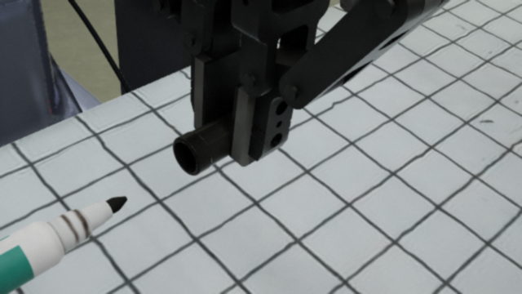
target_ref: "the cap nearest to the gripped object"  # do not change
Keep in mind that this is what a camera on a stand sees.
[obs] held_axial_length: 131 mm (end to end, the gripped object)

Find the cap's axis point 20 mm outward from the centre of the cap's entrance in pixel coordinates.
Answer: (141, 181)
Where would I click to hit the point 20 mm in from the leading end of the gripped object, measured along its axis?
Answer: (77, 225)
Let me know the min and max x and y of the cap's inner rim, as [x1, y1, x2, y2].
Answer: [174, 142, 196, 172]
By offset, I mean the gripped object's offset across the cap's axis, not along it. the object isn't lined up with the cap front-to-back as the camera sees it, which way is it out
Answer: back, away from the camera
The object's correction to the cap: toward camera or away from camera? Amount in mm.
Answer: Toward camera, 6.8 mm.
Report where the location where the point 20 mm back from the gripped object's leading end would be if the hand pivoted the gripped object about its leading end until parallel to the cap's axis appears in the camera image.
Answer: (77, 225)
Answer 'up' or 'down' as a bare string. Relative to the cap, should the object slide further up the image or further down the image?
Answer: up
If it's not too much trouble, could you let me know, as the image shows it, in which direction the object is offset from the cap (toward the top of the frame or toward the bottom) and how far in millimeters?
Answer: Toward the bottom of the frame, 2.7 mm
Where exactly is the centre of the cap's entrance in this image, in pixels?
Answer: (185, 157)
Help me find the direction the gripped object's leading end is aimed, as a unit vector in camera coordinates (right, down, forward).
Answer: [0.70, -0.42, 0.58]
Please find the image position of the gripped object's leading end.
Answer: (126, 198)
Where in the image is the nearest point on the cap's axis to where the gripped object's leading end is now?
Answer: (129, 188)
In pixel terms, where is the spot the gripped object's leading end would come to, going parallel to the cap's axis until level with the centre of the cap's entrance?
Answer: (181, 167)
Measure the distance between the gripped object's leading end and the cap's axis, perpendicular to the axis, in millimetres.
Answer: 7.3
